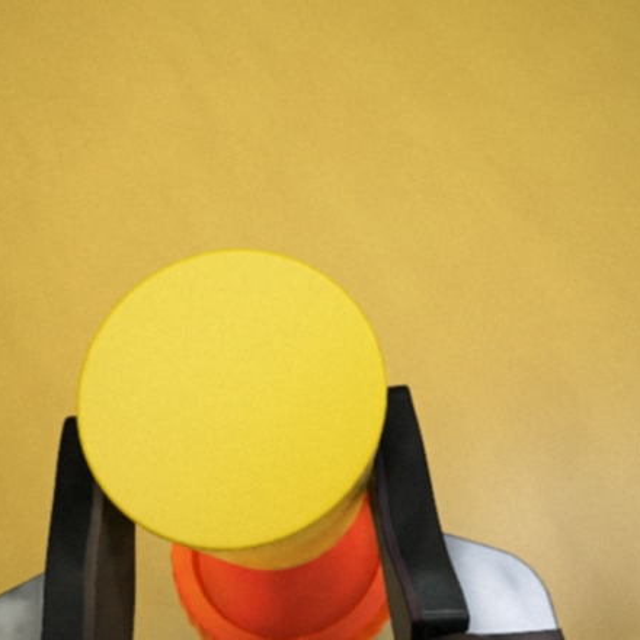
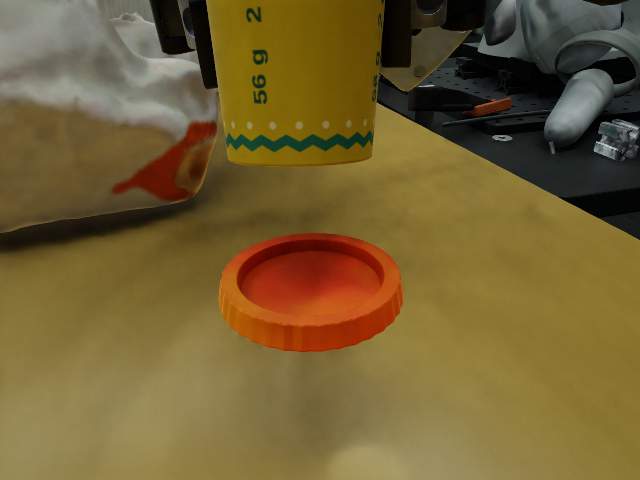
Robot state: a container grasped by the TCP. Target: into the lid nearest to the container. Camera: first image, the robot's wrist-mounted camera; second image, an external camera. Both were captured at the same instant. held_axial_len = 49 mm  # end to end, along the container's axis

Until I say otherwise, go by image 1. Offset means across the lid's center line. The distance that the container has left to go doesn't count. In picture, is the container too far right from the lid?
Yes
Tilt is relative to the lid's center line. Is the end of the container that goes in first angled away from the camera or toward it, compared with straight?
away
